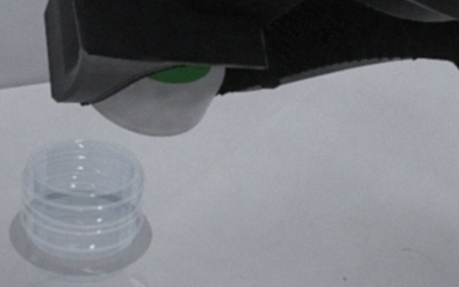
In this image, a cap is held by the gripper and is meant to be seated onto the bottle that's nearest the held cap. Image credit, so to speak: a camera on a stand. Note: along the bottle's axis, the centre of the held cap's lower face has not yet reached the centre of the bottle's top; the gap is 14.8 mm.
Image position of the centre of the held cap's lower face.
(142, 82)
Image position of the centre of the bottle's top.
(84, 163)
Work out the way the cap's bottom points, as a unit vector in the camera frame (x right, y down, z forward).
[-0.35, 0.62, 0.70]
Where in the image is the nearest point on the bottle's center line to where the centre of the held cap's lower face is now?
(87, 102)
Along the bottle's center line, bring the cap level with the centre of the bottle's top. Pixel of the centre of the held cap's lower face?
(137, 140)
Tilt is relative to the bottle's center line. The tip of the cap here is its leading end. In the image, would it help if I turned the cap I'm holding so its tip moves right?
Yes
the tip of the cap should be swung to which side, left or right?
right
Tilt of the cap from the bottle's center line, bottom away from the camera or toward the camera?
away
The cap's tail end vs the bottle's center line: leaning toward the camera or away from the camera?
toward
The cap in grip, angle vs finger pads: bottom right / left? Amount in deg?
Hard to tell from this view: somewhere between 37.0° left and 4.0° right. A closer look or another angle would help.
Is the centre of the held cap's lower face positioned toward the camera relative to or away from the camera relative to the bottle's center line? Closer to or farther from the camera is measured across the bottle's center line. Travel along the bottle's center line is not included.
away
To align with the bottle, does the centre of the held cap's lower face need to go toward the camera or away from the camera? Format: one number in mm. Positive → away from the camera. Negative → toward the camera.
-12
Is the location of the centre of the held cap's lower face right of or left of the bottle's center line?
right
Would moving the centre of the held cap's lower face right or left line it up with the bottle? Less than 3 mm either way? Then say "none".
left
